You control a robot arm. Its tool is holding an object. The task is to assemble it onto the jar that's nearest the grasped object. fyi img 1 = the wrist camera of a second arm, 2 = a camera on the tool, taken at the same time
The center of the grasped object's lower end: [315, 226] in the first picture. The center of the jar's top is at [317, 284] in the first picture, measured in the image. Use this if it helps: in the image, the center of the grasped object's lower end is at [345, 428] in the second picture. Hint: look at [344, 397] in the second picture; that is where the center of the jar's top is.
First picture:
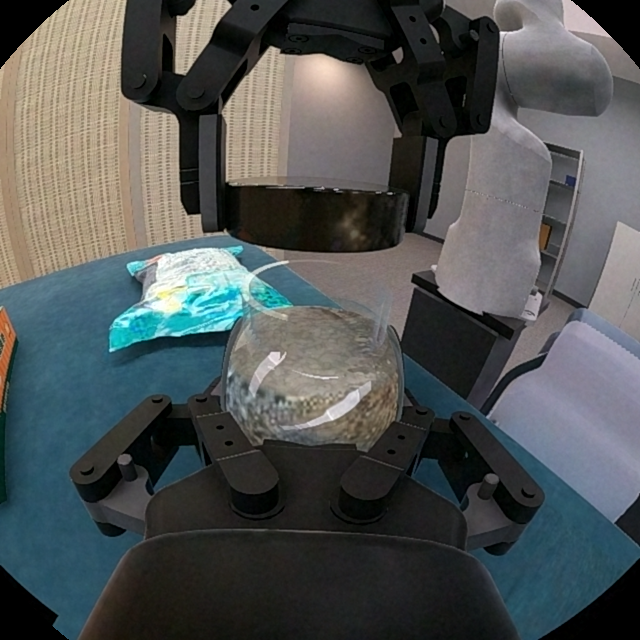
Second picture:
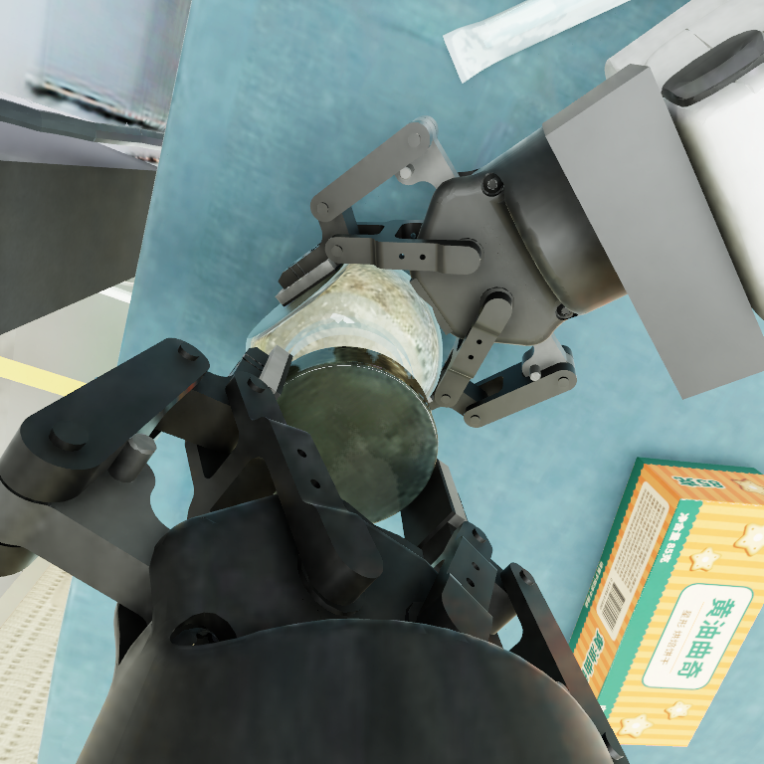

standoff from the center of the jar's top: 23 mm
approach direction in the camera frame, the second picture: [-0.06, -0.37, 0.93]
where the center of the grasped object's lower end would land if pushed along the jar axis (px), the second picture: [345, 403]
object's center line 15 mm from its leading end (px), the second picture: [345, 448]
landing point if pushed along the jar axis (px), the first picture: [311, 282]
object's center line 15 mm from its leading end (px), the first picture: [317, 187]
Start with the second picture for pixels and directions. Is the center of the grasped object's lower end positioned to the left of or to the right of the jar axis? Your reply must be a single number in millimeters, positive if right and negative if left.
0
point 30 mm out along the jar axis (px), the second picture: [344, 430]
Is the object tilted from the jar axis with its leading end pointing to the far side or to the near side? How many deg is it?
near side, 0.1°
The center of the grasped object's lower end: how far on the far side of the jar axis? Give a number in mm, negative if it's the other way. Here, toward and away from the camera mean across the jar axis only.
3
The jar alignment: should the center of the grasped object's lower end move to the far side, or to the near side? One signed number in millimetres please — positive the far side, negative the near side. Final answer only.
-3
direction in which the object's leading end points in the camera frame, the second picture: [-0.06, -0.37, 0.93]
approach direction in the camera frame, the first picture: [-0.07, 0.85, 0.52]
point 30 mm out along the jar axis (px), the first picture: [323, 208]
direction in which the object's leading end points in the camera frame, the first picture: [-0.06, 0.85, 0.52]
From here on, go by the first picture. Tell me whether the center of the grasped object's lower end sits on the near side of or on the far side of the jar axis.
far side
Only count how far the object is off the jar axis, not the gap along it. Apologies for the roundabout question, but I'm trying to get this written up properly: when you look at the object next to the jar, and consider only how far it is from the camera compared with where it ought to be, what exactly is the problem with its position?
It's too far from the camera
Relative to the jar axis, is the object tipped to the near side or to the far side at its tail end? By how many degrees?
near side, 0.2°
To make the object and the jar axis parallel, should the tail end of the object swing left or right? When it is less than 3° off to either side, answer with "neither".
neither
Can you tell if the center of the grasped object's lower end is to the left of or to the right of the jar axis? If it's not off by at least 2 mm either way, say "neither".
left
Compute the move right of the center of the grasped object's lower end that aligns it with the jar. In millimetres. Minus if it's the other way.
2
